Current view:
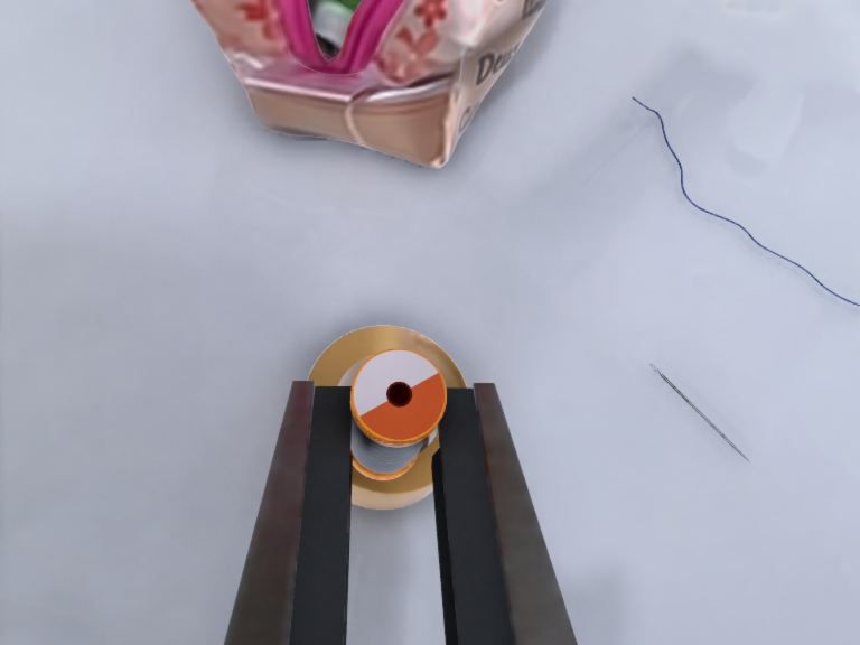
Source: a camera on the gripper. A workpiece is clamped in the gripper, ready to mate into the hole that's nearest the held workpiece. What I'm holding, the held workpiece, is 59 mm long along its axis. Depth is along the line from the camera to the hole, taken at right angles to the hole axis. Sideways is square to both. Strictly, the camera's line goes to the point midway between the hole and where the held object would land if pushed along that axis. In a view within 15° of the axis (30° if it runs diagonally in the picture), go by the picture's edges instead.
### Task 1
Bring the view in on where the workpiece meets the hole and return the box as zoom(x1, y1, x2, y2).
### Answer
zoom(150, 245, 550, 645)
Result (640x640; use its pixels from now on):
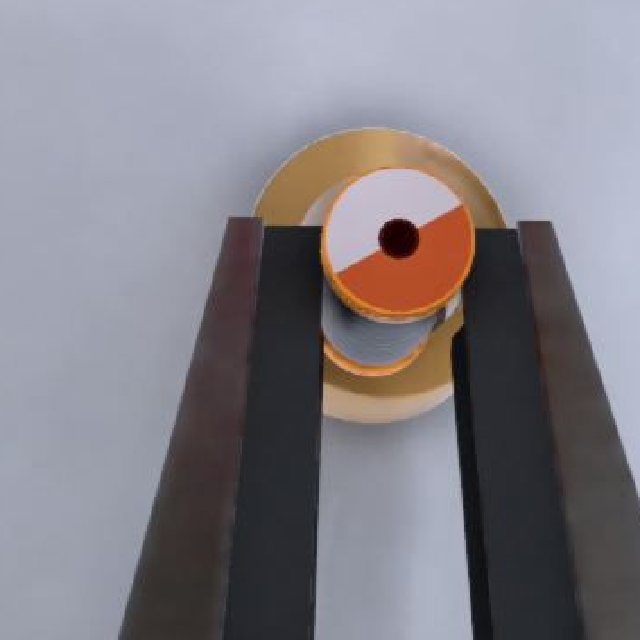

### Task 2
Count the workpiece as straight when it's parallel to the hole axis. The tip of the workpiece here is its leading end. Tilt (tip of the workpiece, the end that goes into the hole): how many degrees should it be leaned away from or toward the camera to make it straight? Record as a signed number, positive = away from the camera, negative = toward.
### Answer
-6.4°

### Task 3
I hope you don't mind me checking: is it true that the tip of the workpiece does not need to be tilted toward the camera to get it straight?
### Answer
No

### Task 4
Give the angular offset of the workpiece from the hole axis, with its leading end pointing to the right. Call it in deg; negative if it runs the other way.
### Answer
1.0

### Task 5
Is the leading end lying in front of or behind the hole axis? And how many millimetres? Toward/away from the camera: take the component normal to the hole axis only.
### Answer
in front, 12.4 mm

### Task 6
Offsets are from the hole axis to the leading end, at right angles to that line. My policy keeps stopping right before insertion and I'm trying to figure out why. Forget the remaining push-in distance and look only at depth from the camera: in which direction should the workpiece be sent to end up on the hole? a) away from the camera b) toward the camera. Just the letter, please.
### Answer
a
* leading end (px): (372,317)
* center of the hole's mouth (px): (381,258)
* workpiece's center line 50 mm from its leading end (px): (394,253)
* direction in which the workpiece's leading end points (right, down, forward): [-0.10, 0.28, 0.96]
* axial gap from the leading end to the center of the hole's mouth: 10.2 mm
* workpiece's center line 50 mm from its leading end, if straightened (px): (418,214)
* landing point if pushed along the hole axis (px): (365,334)
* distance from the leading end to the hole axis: 12.6 mm
